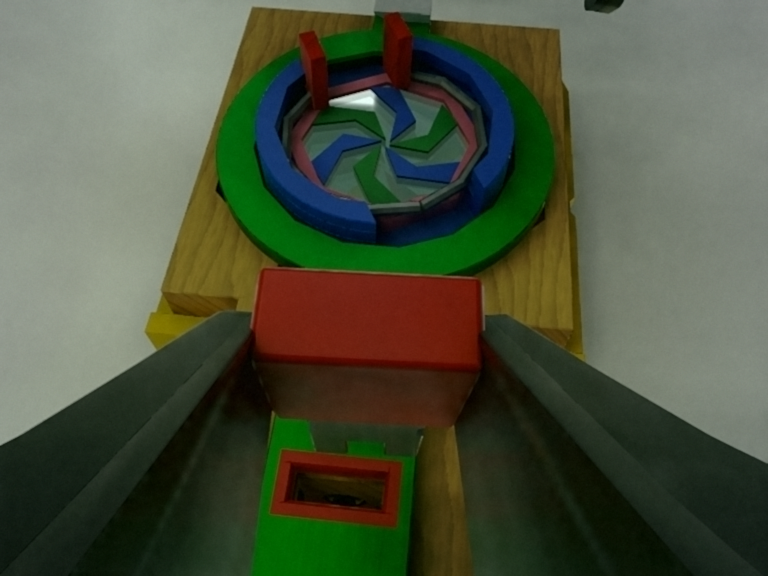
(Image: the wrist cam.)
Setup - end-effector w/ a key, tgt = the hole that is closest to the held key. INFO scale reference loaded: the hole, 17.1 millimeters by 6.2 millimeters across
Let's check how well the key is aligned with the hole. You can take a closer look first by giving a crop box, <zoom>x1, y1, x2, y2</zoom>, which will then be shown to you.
<zoom>200, 176, 600, 576</zoom>
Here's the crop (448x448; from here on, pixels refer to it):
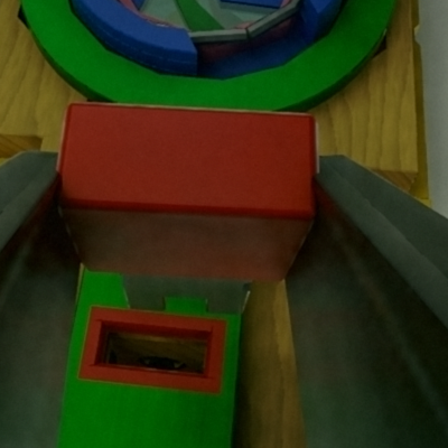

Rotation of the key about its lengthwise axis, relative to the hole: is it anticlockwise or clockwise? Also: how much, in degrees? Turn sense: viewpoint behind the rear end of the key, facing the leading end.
Anticlockwise, 3°

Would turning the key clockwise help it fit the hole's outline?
Yes.

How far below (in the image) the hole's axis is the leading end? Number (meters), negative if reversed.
-0.0028

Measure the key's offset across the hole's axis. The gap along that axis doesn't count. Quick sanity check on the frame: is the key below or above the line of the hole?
Above

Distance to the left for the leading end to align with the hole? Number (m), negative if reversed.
0.0056

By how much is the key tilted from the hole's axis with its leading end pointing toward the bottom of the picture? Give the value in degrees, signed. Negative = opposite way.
-4

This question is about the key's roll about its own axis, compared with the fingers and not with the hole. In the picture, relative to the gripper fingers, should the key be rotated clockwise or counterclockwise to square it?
It should be rotated counterclockwise.

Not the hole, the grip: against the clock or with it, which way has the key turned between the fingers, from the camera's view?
with

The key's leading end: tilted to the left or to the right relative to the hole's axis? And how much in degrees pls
Left, 1°
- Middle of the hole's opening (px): (153, 348)
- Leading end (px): (186, 300)
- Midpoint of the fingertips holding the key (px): (188, 138)
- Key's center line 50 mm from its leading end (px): (188, 165)
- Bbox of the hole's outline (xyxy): [97, 323, 209, 374]
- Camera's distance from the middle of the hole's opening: 12.6 cm
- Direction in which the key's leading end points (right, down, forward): [-0.03, 0.44, 0.90]

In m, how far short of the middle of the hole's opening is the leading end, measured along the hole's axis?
Can't tell exactly when looking along the axis: probably 0.0100 to 0.0240 m. A look from the side would help.
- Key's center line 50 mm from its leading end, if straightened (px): (177, 126)
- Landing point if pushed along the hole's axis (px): (188, 331)
